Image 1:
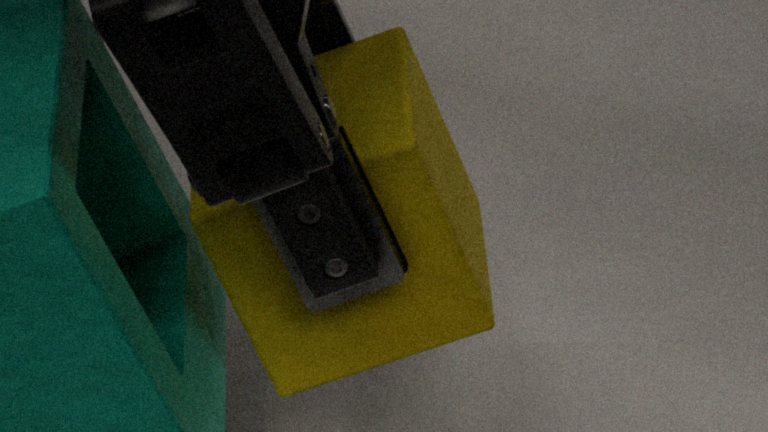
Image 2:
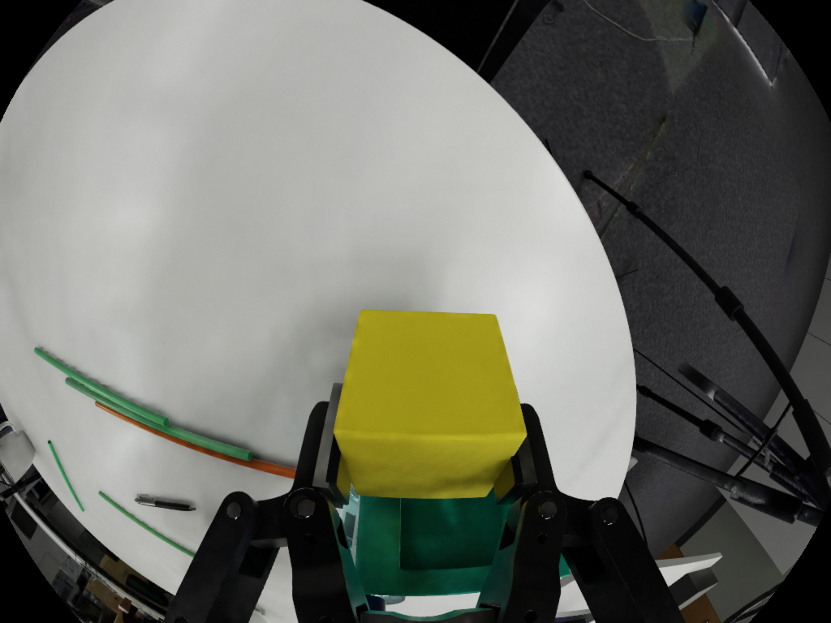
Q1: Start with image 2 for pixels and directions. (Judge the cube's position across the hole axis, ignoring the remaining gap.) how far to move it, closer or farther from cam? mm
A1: closer, 19.8 mm

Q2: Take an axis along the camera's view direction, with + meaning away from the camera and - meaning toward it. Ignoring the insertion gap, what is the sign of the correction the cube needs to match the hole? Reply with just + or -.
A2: -

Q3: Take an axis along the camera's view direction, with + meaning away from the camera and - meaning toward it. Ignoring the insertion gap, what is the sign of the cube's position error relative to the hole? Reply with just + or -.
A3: +

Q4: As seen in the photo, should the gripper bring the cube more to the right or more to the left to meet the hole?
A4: It should bring it more to the right.

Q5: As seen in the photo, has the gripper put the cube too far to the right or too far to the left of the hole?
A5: It has put it too far to the left.

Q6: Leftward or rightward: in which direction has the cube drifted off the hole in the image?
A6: Leftward
